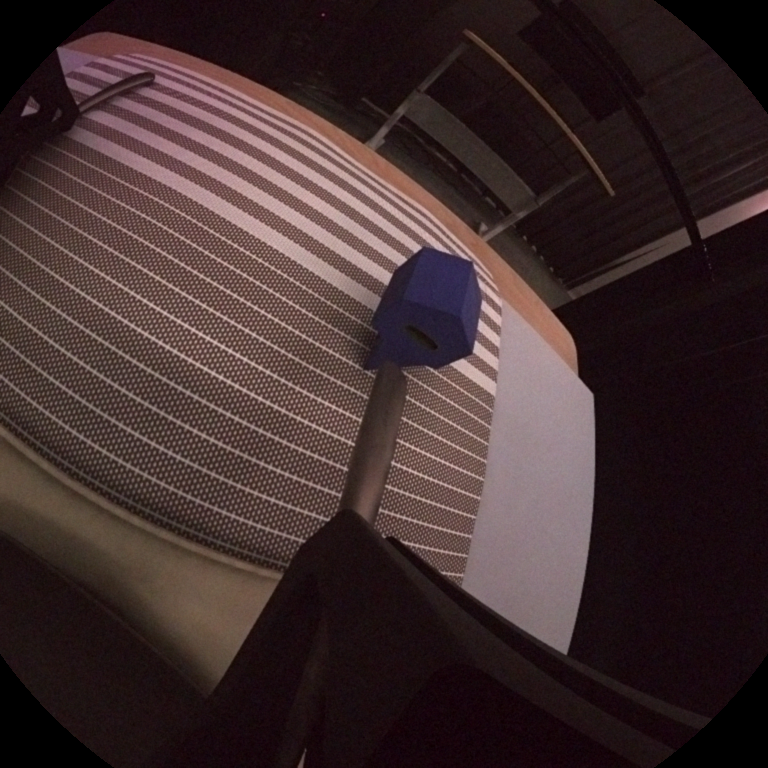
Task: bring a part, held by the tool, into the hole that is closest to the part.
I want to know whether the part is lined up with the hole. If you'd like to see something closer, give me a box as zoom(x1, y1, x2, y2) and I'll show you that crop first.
zoom(280, 280, 500, 500)
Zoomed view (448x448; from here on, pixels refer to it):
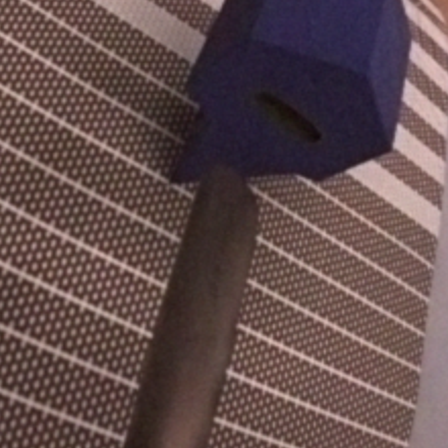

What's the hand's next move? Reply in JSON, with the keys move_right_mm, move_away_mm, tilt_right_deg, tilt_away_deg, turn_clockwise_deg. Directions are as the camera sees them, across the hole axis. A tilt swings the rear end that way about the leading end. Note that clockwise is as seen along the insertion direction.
{"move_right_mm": 5.8, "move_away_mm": 0.9, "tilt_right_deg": -3, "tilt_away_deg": 29, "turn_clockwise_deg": 0}
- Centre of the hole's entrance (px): (288, 117)
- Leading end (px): (236, 177)
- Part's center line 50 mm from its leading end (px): (183, 368)
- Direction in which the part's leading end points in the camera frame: [0.16, -0.51, 0.85]
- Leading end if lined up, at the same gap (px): (265, 189)
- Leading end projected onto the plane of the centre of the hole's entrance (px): (261, 105)
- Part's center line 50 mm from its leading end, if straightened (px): (141, 437)
